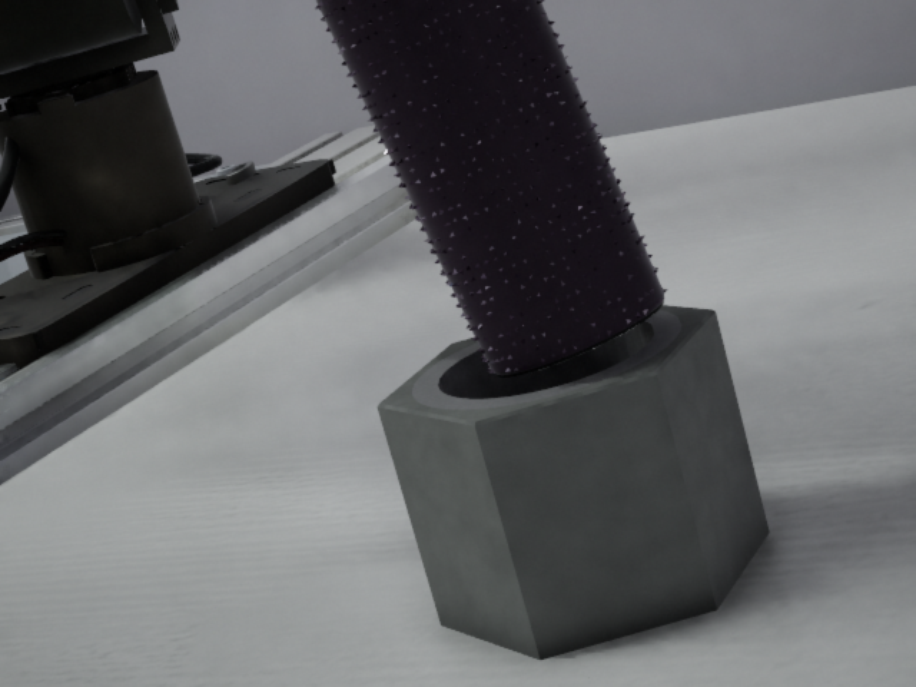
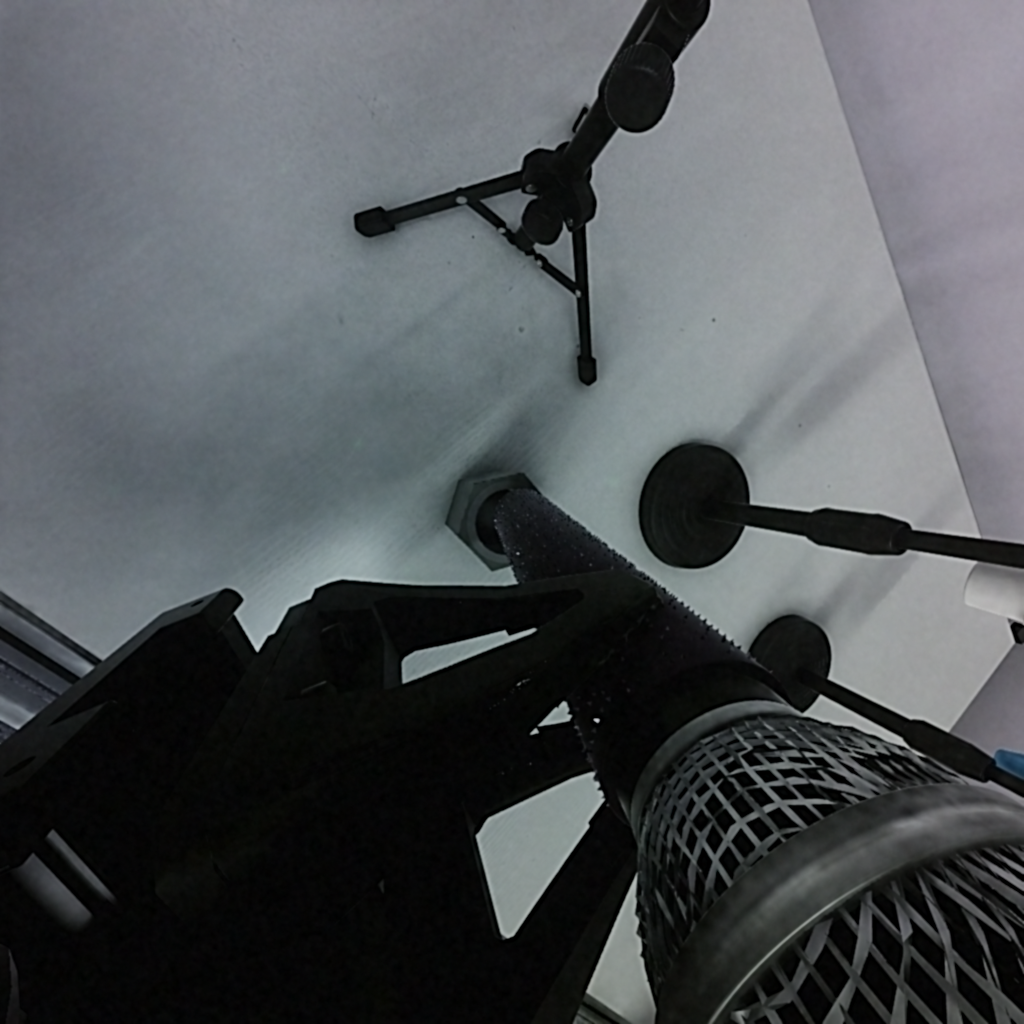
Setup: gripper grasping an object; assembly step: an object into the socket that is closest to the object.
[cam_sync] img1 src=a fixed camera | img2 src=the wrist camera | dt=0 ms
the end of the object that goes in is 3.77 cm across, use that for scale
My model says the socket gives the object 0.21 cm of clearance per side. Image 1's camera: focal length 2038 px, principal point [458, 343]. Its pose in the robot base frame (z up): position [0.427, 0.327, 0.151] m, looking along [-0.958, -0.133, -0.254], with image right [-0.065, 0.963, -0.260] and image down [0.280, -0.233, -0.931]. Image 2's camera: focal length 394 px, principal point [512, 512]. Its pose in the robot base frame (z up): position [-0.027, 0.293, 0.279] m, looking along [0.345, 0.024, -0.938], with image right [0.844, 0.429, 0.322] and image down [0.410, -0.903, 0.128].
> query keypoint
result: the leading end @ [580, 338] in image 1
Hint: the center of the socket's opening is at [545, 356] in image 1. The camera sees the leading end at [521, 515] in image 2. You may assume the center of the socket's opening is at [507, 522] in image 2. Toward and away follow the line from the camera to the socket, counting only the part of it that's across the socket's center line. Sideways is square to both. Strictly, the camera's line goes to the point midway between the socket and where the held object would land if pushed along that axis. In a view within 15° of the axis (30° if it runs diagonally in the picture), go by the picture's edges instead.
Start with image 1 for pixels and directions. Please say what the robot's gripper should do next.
Tilt the object's back end 9° right and 6° toward the camera, pivoting on its leading end. Move the object 7 mm left and 6 mm away from the camera. Then slide it straight in.
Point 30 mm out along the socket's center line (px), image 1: [505, 205]
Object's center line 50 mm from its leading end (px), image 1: [469, 90]
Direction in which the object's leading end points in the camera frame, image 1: [0.41, 0.90, 0.14]
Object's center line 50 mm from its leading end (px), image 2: [540, 540]
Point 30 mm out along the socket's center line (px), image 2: [524, 530]
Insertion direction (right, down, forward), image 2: [-0.32, -0.13, 0.94]
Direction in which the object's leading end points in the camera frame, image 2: [-0.16, -0.24, 0.96]
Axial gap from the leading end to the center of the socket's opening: 3 mm
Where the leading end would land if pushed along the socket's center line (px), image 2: [519, 514]
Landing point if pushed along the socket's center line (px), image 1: [584, 355]
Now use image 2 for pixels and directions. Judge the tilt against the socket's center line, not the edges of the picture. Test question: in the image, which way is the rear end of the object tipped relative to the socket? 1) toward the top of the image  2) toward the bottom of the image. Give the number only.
2
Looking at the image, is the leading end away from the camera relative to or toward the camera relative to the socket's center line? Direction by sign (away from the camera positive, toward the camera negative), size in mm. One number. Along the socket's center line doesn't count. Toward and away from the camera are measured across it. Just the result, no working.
5
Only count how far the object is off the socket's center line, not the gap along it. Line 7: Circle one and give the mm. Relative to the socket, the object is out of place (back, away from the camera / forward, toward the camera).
Back, away from the camera, 5 mm
